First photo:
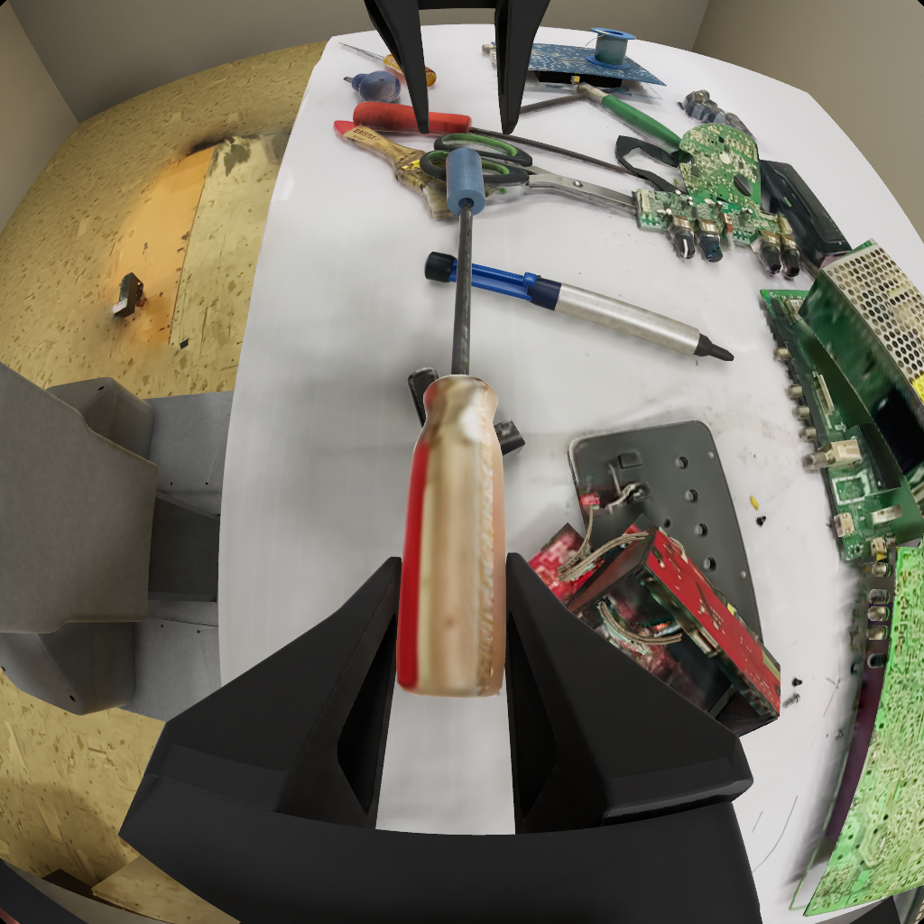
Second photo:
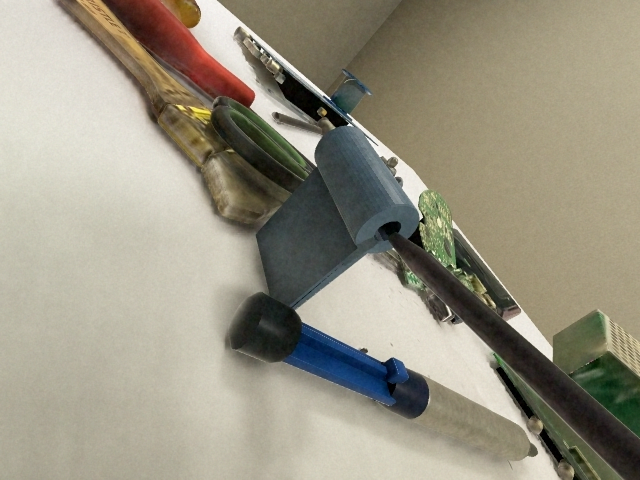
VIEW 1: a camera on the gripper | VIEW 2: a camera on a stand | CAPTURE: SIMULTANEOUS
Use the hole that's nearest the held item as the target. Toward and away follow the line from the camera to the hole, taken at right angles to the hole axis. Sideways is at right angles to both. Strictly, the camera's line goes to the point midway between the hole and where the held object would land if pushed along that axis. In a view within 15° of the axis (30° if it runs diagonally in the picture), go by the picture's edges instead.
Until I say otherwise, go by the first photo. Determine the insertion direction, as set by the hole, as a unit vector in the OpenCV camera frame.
[-0.03, -0.96, 0.29]

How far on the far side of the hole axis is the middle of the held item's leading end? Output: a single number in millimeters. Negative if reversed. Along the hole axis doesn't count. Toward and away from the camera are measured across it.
-0.4

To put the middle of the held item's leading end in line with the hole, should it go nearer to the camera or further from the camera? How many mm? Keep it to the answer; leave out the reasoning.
further, 0.4 mm

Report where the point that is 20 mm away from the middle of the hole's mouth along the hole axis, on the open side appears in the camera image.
(467, 228)

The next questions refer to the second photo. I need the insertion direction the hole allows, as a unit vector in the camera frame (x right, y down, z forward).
[-0.30, -0.74, 0.60]

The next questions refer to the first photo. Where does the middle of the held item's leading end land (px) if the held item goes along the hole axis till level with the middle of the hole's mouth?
(466, 202)

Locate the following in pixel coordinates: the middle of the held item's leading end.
(466, 205)

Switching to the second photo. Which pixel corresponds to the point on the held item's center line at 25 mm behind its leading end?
(456, 299)

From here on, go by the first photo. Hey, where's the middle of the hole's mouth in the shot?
(466, 203)

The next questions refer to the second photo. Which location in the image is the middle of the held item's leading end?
(392, 236)

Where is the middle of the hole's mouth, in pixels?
(387, 231)

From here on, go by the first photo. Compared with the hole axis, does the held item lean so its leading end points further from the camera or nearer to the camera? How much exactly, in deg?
further, 13°

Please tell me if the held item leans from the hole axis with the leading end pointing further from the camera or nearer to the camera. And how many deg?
further, 13°

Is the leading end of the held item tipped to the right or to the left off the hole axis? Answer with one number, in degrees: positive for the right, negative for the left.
3

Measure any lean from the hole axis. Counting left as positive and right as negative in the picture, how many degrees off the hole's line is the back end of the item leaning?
3°

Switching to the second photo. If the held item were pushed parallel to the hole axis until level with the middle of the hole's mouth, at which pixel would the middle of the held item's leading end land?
(389, 230)

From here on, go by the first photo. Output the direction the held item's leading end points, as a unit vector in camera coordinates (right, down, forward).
[0.03, -0.87, 0.49]

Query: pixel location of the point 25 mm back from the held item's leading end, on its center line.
(465, 229)

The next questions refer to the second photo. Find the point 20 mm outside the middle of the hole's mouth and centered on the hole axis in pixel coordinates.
(422, 290)
